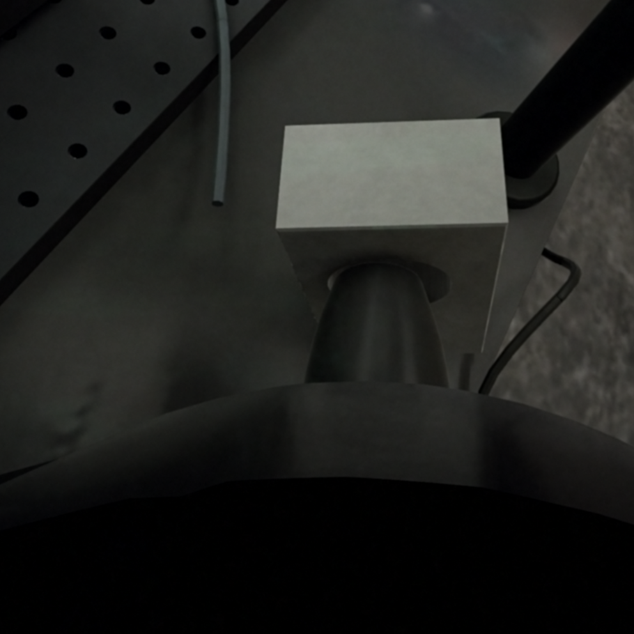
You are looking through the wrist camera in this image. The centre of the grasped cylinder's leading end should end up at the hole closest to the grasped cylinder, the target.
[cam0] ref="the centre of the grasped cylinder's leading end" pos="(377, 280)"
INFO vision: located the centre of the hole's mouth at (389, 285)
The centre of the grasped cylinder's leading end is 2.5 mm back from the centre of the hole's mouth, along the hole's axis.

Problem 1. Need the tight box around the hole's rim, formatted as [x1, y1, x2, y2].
[327, 258, 451, 309]
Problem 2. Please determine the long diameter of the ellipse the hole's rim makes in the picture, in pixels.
124 px
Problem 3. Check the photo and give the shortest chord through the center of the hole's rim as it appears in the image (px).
50 px
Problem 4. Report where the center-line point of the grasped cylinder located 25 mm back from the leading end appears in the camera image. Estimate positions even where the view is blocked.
(376, 363)
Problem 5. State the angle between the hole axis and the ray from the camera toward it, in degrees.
66 degrees
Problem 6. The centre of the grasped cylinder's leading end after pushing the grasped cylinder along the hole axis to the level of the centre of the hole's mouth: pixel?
(378, 272)
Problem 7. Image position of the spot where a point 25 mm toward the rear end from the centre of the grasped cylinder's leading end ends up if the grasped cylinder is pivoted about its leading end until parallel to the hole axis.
(376, 365)
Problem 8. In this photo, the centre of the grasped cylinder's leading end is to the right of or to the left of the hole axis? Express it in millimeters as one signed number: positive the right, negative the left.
-3.5
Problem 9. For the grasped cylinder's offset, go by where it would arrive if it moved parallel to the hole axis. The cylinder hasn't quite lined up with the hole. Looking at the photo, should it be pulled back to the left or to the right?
It should be pulled back to the right.
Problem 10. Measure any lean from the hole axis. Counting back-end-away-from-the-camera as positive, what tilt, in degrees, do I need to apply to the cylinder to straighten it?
4 degrees
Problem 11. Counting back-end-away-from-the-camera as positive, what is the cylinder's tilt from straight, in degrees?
-4 degrees
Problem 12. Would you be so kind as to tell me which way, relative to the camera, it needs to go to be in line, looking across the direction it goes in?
Away from the camera
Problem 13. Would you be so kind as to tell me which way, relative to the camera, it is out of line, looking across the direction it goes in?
Toward the camera
